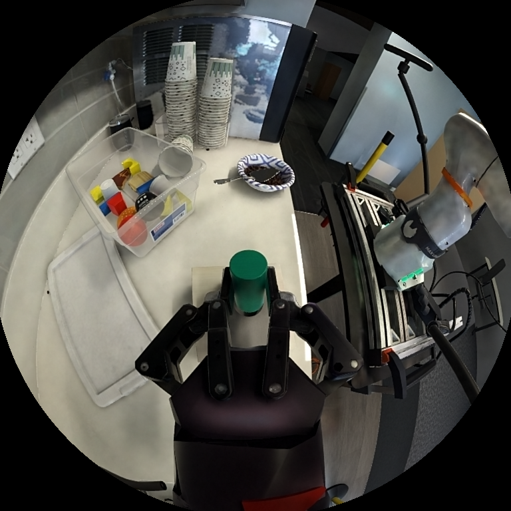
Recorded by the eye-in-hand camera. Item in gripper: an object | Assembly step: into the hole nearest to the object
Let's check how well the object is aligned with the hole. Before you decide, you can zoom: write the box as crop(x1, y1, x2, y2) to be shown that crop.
crop(190, 230, 290, 330)
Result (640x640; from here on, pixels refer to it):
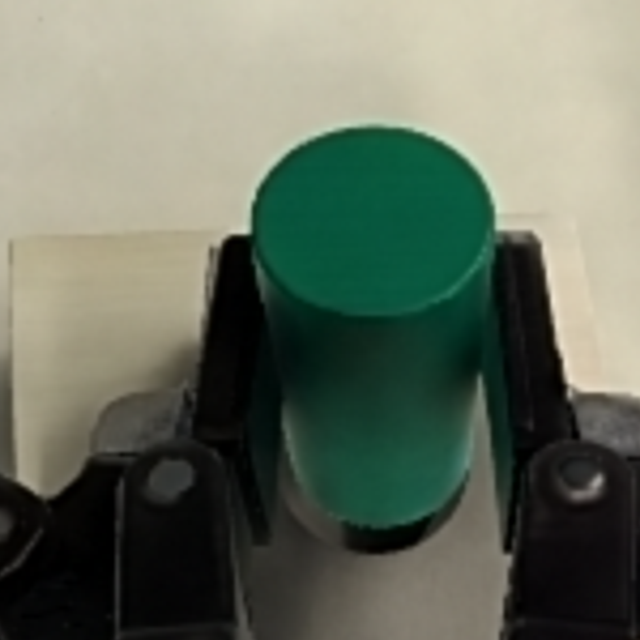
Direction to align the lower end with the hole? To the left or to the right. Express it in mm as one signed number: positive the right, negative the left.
0.0
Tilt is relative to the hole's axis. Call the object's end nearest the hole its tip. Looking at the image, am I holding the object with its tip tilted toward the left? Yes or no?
No
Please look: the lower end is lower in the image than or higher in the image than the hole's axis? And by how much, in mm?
0.0 mm
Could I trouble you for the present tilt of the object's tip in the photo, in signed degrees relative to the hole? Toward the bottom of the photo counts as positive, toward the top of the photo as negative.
+13.2°
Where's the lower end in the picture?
[380, 445]
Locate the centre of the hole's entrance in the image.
[372, 456]
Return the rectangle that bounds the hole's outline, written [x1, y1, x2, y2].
[273, 363, 469, 554]
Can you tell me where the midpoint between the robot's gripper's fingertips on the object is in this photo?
[375, 286]
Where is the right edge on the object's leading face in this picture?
[470, 442]
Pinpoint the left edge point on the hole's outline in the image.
[273, 450]
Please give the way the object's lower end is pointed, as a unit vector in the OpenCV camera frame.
[-0.01, 0.65, 0.76]
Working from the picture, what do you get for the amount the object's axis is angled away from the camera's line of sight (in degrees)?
26.3
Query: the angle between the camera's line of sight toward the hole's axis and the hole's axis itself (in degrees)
15.4
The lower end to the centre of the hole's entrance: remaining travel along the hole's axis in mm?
Can't tell exactly from this far: probably 0 to 11 mm. A closer look would settle it.
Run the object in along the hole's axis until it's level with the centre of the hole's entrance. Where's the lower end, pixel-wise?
[372, 456]
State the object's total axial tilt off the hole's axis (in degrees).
16.9
